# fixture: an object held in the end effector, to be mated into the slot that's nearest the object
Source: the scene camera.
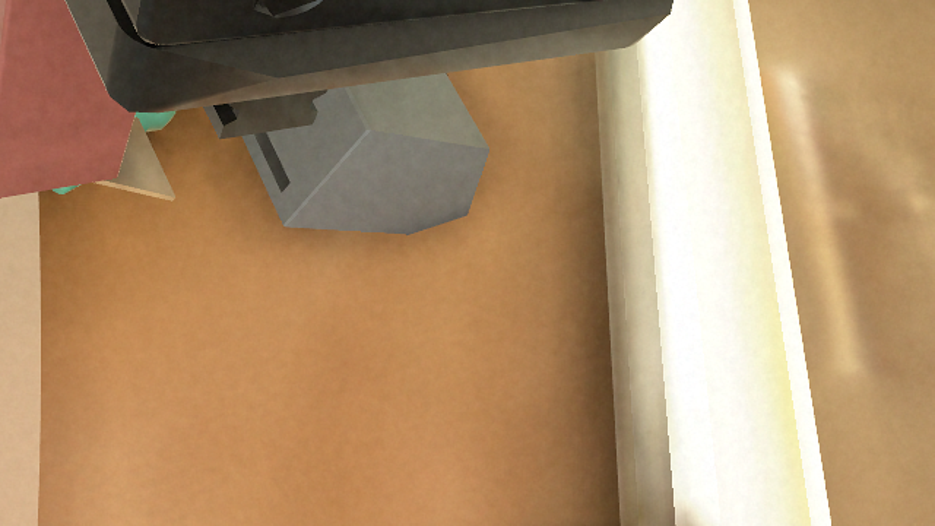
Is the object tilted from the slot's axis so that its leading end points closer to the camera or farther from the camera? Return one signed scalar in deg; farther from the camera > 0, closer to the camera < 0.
+12

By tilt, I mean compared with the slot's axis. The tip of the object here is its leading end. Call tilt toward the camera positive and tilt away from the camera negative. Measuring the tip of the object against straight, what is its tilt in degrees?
-12°

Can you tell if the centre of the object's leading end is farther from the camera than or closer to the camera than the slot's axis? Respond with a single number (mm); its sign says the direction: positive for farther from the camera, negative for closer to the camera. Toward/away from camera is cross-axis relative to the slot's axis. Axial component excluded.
+1.8

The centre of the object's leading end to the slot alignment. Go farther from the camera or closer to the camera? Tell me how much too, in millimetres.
1.8 mm closer

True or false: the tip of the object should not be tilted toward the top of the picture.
False
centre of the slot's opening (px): (266, 146)
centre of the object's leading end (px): (155, 158)
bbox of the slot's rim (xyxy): [243, 101, 290, 193]
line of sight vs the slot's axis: 52 deg
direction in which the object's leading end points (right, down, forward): [0.47, 0.11, 0.88]
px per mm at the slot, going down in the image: 5.3
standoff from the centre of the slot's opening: 22.7 mm
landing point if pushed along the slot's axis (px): (258, 170)
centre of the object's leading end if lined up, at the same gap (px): (163, 133)
